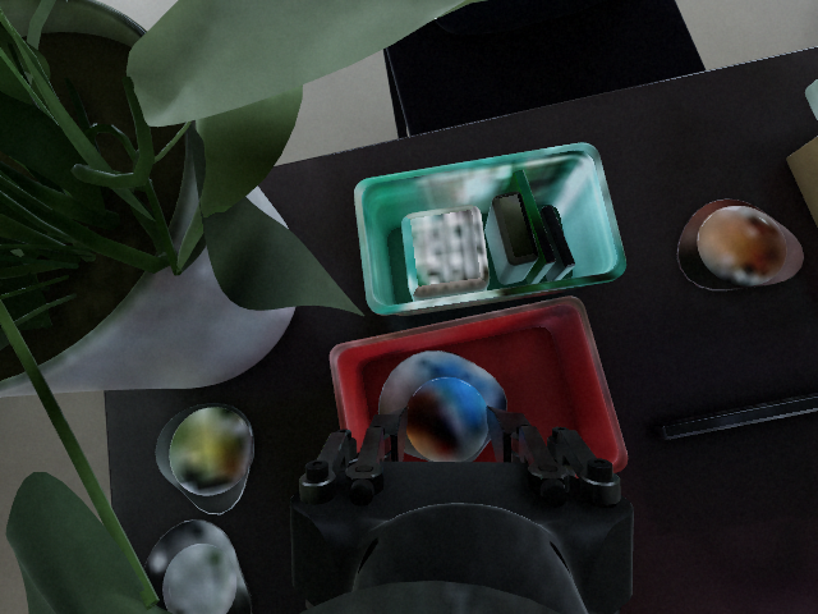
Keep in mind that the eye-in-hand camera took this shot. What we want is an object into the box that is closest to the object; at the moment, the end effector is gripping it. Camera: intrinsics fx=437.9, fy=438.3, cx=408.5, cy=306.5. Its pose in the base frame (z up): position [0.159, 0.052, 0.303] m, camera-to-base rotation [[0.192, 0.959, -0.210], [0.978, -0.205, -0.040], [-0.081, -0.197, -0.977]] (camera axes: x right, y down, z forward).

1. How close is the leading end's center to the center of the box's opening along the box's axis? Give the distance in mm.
Can't tell exactly from nearly end-on: about 0 to 15 mm. A look from the side would help.
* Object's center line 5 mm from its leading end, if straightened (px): (442, 406)
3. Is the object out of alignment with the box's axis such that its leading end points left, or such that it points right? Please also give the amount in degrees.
Unclear from this view: somewhere between 5.0 degrees left and 27.0 degrees right. I'd look again from closer, or from another side.
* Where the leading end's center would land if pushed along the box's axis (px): (442, 406)
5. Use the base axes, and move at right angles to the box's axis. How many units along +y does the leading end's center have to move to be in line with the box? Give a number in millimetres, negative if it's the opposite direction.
15.9
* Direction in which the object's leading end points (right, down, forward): [0.07, 0.20, 0.98]
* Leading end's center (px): (442, 406)
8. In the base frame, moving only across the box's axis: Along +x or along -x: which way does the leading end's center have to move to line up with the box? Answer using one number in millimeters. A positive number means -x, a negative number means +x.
-2.1
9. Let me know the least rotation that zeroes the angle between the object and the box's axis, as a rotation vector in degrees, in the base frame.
[1, 0, 0]
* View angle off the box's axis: 3.5 degrees
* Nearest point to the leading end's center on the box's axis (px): (471, 404)
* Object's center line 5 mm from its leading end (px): (442, 406)
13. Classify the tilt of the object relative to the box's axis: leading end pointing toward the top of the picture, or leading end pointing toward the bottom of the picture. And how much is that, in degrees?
Unclear from this view: somewhere between 11.0 degrees up and 21.0 degrees down. A closer look or another angle would help.
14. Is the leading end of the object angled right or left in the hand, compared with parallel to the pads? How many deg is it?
Can't tell exactly from this view: somewhere between 10.0 degrees left and 23.0 degrees right. I'd look again from closer, or from another side.
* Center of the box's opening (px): (471, 404)
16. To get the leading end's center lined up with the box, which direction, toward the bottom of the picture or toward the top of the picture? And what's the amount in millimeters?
Up, 1.0 mm
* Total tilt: 0.6 degrees
